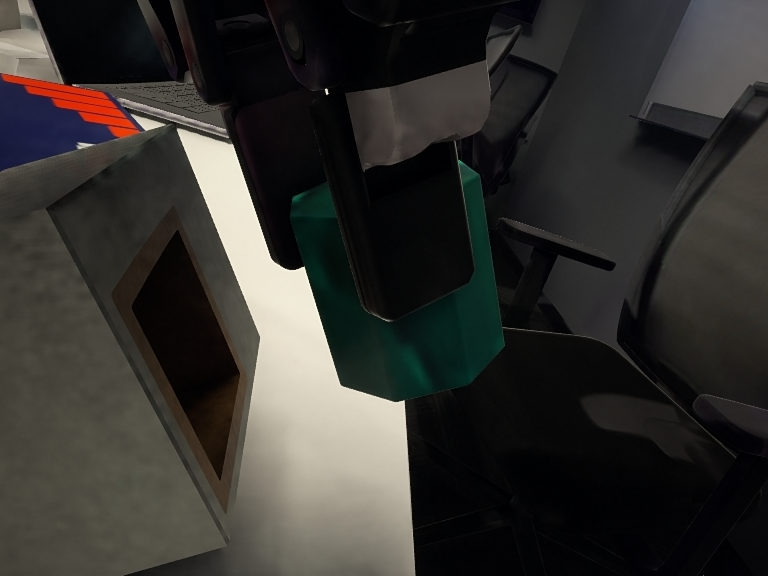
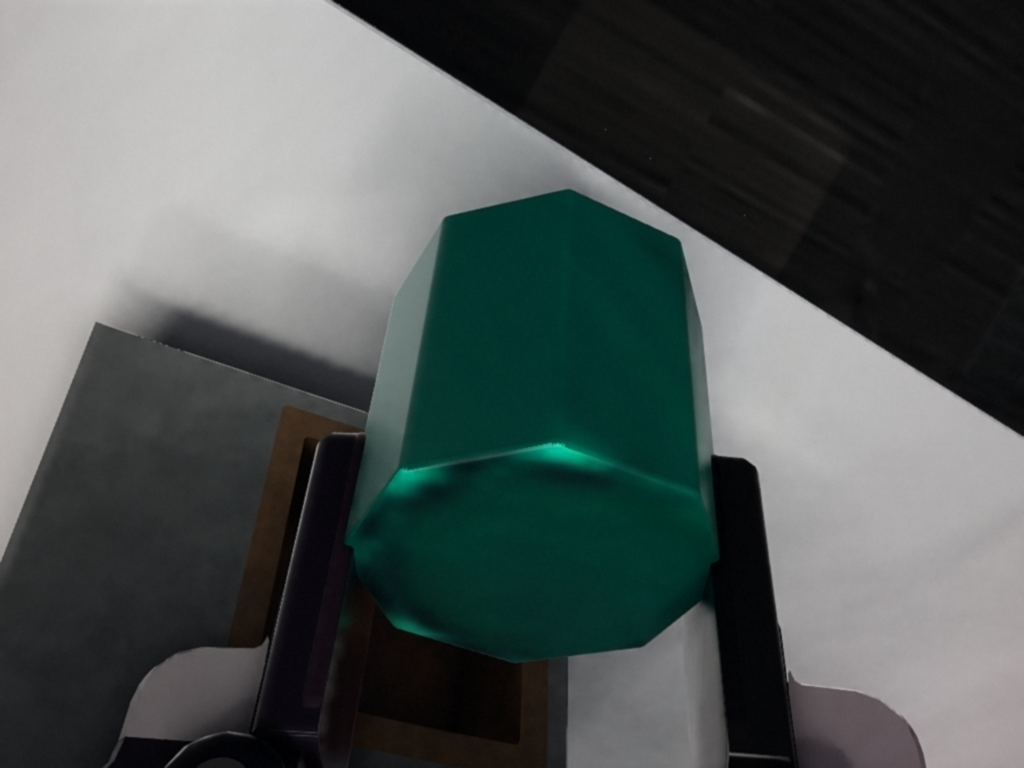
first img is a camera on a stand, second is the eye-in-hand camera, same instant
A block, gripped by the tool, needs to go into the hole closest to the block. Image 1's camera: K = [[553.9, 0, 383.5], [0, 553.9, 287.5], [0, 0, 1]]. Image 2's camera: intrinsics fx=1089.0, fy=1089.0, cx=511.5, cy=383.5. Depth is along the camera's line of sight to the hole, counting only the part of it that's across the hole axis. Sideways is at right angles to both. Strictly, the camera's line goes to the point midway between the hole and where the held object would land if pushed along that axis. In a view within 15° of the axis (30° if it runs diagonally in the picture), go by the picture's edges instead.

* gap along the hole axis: 27.9 mm
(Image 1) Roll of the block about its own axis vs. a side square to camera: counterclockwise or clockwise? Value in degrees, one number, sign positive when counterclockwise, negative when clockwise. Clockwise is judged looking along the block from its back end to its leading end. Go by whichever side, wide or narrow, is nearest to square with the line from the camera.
22
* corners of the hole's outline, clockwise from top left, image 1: (177, 228), (240, 374), (220, 482), (128, 303)
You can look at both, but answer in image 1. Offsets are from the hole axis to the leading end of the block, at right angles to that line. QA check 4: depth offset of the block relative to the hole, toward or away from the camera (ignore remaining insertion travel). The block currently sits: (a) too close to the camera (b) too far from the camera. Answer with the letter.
b
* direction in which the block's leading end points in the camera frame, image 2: [-0.46, 0.58, 0.67]
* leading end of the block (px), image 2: (470, 509)
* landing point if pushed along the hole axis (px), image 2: (388, 602)
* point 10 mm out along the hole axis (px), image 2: (433, 554)
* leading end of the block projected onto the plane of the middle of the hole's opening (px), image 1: (193, 327)
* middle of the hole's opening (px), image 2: (406, 585)
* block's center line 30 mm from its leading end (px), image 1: (448, 258)
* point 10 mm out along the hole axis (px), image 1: (241, 333)
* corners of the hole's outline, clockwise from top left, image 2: (303, 433), (527, 505), (519, 751), (252, 687)
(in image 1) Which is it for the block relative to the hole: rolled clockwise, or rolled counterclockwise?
clockwise
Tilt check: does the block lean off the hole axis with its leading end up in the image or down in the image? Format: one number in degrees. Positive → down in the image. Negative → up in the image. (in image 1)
-1
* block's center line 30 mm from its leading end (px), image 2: (588, 371)
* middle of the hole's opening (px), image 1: (197, 346)
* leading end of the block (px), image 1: (316, 292)
